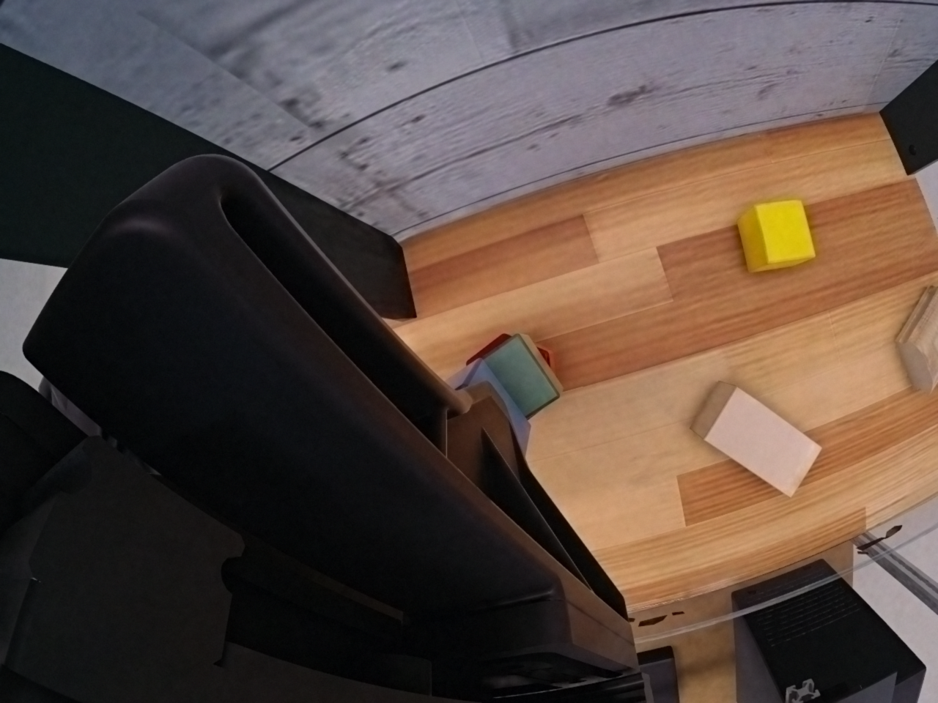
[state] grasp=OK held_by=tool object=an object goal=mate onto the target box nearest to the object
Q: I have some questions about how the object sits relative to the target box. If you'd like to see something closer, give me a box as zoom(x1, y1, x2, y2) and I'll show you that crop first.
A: zoom(330, 240, 610, 520)
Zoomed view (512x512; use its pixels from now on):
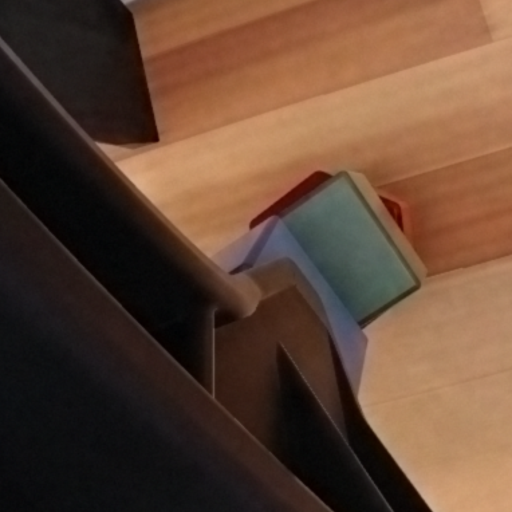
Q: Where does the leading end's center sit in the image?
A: (264, 314)
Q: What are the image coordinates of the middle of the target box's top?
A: (324, 267)
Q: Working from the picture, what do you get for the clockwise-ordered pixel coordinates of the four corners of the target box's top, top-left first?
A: (228, 247), (344, 167), (424, 287), (304, 363)
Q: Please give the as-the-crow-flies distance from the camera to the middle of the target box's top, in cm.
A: 16.9 cm
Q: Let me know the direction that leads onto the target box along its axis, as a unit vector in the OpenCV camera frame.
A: [0.25, -0.02, 0.97]
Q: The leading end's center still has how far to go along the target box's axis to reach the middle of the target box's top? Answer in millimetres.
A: Hard to tell from nearly end-on: roughly 9 to 27 mm. A side view would settle it.
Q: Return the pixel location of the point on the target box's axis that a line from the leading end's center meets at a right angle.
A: (313, 273)
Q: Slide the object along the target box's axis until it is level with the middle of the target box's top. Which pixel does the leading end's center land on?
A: (279, 305)
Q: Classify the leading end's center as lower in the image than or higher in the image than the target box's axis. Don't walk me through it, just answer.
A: Lower
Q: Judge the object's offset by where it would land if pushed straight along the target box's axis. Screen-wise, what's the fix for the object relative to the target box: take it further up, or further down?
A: Take it further up on the screen.
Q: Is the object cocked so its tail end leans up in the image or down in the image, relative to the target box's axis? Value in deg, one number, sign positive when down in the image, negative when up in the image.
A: 15
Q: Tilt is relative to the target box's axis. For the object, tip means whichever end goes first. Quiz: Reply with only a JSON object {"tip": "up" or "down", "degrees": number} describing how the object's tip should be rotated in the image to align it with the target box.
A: {"tip": "down", "degrees": 15}
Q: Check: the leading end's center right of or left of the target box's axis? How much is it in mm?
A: Left, 9.4 mm
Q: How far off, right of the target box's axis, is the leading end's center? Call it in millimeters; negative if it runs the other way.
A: -9.4
